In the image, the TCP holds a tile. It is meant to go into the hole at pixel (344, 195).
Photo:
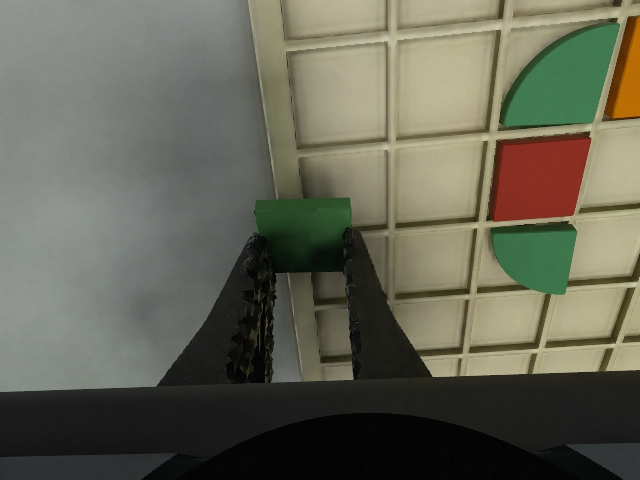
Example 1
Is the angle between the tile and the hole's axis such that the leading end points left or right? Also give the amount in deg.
right, 1°
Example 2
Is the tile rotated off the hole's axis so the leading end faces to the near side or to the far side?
near side
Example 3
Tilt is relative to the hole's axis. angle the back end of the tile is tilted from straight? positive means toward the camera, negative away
-16°
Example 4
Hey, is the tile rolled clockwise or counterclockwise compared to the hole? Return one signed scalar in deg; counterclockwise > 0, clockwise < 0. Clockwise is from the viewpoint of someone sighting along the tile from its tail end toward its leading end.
-2
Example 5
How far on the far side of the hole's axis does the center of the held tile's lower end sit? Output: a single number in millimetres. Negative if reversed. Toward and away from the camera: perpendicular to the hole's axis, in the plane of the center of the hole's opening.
+4
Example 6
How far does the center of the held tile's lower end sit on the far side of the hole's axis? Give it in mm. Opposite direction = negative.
+4
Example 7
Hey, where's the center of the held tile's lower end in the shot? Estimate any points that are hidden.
(306, 231)
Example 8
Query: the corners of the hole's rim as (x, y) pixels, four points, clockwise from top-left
(296, 156), (388, 149), (388, 229), (305, 236)
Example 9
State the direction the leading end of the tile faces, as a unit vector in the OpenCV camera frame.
[0.01, -0.72, 0.70]
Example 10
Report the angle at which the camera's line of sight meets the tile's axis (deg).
45°
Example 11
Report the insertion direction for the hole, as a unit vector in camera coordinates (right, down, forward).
[0.00, -0.50, 0.87]
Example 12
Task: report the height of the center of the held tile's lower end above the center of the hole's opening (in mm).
16 mm
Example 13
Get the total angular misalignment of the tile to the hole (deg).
16°
